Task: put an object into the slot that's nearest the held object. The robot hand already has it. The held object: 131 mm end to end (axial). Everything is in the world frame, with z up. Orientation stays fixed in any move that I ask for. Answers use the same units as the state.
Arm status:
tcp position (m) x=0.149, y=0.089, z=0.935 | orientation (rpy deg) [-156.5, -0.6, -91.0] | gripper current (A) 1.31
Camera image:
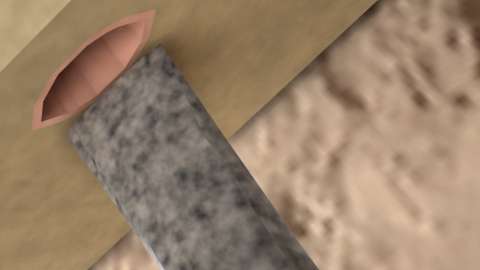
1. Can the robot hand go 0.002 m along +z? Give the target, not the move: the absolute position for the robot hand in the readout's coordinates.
x=0.149, y=0.089, z=0.937
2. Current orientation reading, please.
[-156.5, -0.6, -91.0]
